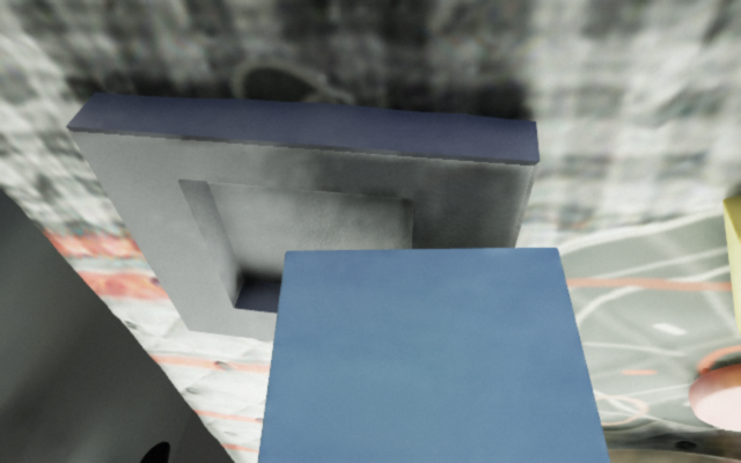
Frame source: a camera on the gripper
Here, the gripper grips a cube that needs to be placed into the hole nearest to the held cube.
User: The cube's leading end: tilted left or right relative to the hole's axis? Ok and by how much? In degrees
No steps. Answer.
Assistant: 8° left
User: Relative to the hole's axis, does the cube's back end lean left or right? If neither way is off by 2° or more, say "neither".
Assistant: Right
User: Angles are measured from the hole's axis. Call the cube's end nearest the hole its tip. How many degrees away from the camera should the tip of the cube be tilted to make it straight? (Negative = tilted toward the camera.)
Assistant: 3°
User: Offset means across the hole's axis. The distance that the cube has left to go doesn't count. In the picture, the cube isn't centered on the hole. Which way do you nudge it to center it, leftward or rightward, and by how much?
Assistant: Leftward, 32 mm
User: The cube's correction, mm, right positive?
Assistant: -32 mm
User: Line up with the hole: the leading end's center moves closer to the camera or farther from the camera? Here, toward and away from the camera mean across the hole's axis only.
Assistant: Farther
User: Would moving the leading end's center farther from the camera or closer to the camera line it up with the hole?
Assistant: Farther
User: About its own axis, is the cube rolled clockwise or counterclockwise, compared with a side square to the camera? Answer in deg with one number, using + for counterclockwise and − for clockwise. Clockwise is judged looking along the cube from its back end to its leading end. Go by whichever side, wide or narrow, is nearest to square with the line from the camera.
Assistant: -3
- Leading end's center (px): (416, 311)
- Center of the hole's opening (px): (307, 263)
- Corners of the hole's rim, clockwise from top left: (176, 178), (414, 199), (408, 328), (233, 308)
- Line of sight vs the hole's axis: 55°
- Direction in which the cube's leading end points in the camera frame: [0.01, -0.81, 0.59]
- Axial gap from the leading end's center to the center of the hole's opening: 13 mm
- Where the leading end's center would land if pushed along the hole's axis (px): (420, 272)
